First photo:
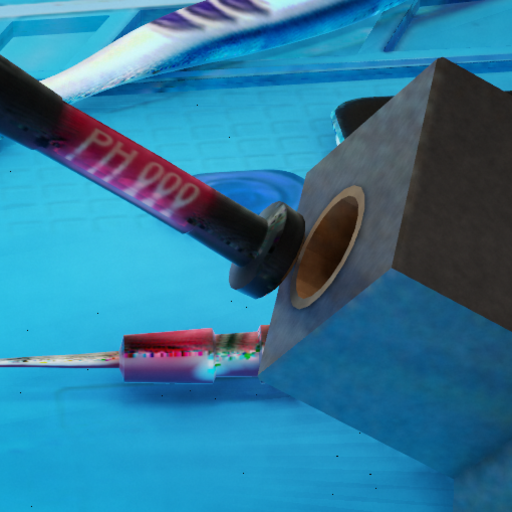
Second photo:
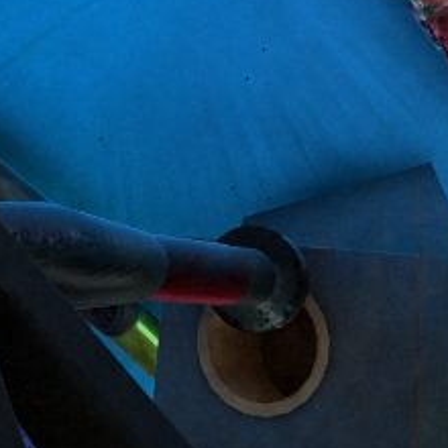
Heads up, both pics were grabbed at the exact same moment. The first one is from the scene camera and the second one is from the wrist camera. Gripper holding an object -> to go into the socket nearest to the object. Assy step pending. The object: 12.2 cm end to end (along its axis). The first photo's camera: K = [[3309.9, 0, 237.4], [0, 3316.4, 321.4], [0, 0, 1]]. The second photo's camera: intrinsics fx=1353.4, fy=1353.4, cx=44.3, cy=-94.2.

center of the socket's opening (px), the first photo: x=326, y=247
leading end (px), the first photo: x=280, y=259
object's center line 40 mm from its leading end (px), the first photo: x=56, y=126
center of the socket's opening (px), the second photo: x=261, y=341
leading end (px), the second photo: x=263, y=278
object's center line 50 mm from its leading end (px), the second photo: x=102, y=264
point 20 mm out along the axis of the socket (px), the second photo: x=204, y=333
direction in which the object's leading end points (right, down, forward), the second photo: [0.50, 0.26, 0.83]
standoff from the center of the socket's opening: 2.9 mm
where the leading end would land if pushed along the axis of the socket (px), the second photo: x=271, y=280
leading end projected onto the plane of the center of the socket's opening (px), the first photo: x=297, y=267

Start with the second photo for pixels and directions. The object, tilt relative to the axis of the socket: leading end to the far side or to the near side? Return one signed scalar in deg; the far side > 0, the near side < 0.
1

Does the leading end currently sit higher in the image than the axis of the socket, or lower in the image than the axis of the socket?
higher

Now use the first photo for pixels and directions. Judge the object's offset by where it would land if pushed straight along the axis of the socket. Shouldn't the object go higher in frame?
Yes
